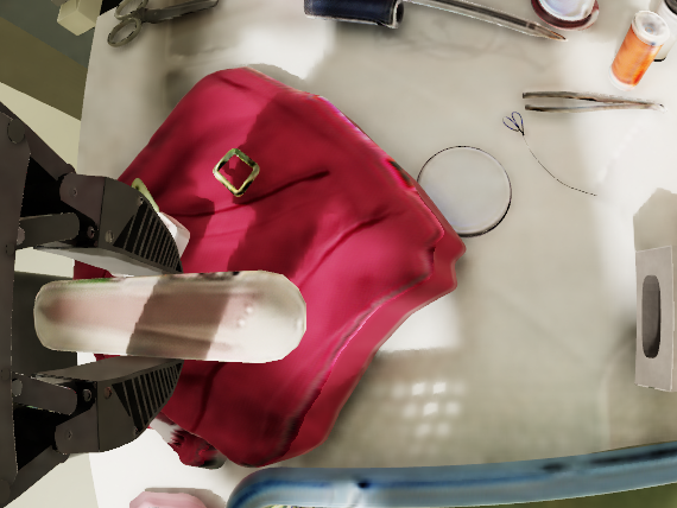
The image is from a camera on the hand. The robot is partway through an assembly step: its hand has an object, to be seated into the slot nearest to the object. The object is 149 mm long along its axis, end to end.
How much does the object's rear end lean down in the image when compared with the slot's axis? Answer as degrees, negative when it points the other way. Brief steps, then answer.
Leading end at (304, 316)
50 mm back along its center line: (186, 316)
If it were straight, that would be at (167, 316)
The difference has a component of 0.6 px up in the image
At about 2.65 px/mm, that's 0.6 / 2.65 = 0.2 mm
Its rear end leans asin(0.2 / 50) = 0° that way
Final answer: 0

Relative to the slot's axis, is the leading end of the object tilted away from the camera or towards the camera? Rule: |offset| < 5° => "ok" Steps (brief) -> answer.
If it were straight, the object would be seen about 90° from end-on
It's seen about 110° from end-on
Its rear end leans 110 - 90 = 20° away from the camera, so its leading end points towards the camera
Final answer: Towards

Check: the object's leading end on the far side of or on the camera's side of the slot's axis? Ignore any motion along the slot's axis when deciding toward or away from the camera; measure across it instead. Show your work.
Leading end at (304, 316), slot at (651, 316)
Gap along the axis ≈ 150.1 mm
Pushed straight in, it lands at (648, 315)
Its miss has a component of 3.2 px away from the camera
Scale that way ≈ 1.42 px/mm
Offset = 3.2 / 1.42 = 2.3 mm
Final answer: Far side

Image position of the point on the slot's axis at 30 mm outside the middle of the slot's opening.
(600, 316)

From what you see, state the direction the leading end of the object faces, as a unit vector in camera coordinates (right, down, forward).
[0.97, 0.00, -0.25]
